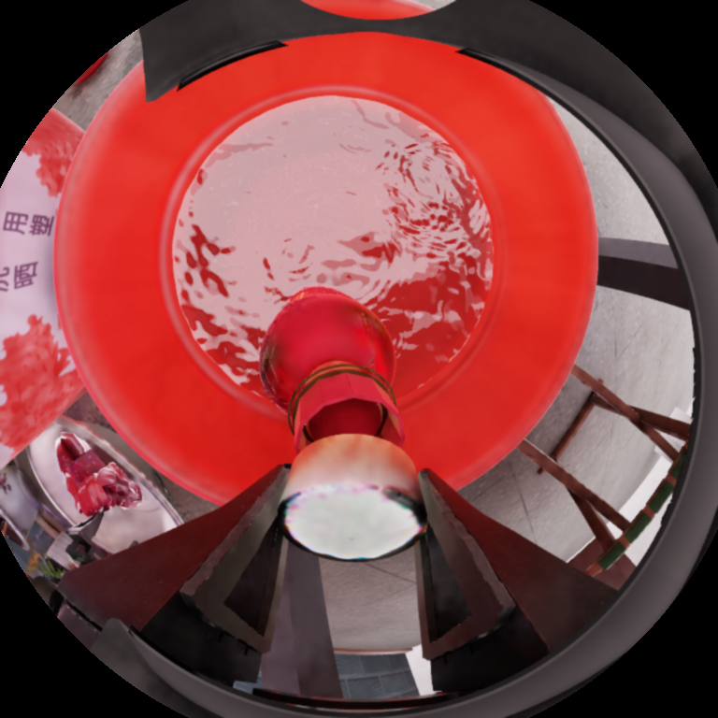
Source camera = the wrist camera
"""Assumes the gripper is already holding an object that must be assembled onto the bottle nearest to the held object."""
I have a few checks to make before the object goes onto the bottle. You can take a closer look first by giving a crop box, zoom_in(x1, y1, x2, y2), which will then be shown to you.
zoom_in(250, 330, 460, 540)
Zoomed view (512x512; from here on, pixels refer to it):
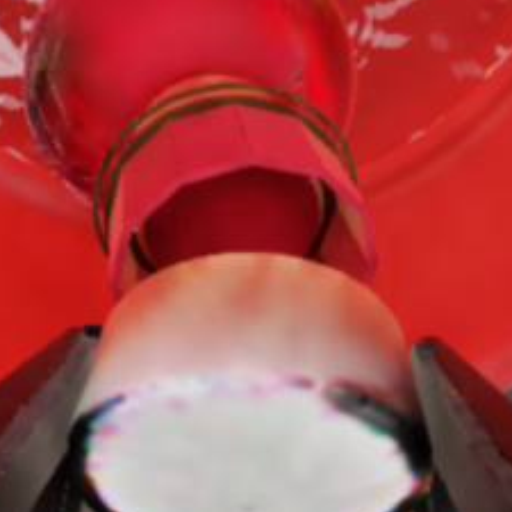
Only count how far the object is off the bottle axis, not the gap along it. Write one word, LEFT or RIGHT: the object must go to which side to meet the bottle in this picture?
RIGHT
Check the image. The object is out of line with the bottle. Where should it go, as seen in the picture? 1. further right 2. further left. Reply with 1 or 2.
1
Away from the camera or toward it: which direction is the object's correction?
Toward the camera.
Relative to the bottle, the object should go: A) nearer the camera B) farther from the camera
A
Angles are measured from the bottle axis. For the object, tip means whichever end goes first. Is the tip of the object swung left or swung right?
It's swung right.
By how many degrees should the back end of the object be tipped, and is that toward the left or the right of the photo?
12°, toward the right.
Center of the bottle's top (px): (248, 278)
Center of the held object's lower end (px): (252, 368)
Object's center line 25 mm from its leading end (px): (246, 509)
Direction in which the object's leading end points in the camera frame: [0.02, -0.37, 0.93]
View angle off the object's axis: 47°
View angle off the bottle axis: 39°
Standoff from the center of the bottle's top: 6.6 mm
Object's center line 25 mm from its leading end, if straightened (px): (290, 503)
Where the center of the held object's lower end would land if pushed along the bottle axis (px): (245, 339)
